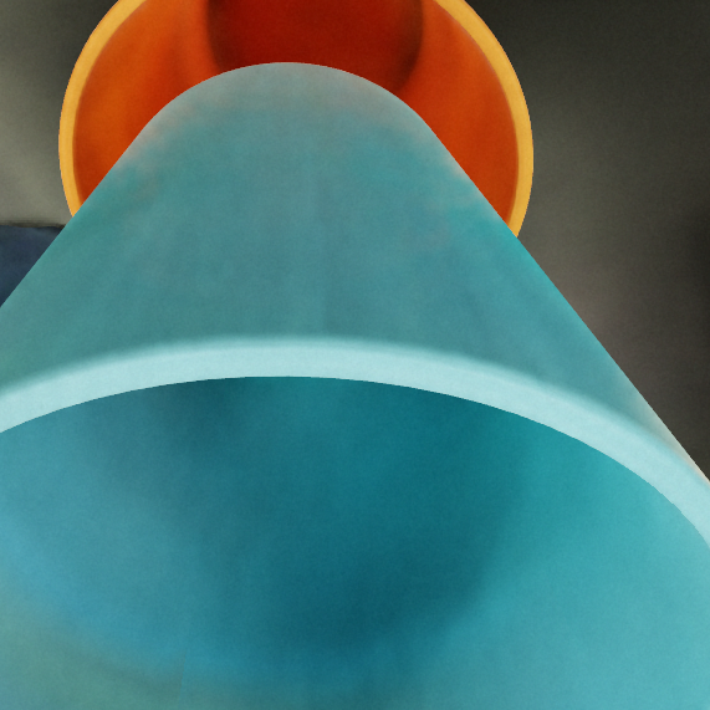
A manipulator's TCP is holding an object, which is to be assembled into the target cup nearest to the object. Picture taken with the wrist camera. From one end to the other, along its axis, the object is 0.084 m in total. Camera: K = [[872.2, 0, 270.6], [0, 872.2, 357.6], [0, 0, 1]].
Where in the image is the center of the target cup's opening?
(291, 188)
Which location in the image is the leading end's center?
(286, 230)
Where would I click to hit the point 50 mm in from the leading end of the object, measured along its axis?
(284, 442)
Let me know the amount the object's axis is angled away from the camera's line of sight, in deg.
29°
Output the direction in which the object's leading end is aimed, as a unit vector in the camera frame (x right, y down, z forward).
[0.02, -0.61, 0.79]
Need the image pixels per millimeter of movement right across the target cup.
6.0
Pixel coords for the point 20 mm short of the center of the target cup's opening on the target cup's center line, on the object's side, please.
(282, 252)
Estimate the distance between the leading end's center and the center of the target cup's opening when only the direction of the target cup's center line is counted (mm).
8.9 mm
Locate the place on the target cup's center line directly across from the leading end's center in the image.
(287, 215)
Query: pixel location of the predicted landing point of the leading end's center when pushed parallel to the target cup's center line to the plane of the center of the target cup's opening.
(290, 203)
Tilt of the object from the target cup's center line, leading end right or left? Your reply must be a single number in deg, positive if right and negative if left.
-4
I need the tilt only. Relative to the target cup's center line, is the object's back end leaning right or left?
Right
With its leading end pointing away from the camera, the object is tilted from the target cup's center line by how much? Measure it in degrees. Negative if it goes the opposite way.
2
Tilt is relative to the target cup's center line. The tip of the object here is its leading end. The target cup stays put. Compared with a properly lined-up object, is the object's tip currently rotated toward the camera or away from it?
The tip is rotated 2° away from the camera.
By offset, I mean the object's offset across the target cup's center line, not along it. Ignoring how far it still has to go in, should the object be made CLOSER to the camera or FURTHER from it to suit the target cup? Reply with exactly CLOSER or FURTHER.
CLOSER
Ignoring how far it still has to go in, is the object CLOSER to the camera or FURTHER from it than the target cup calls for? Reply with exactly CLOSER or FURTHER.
FURTHER
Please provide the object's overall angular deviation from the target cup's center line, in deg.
4°
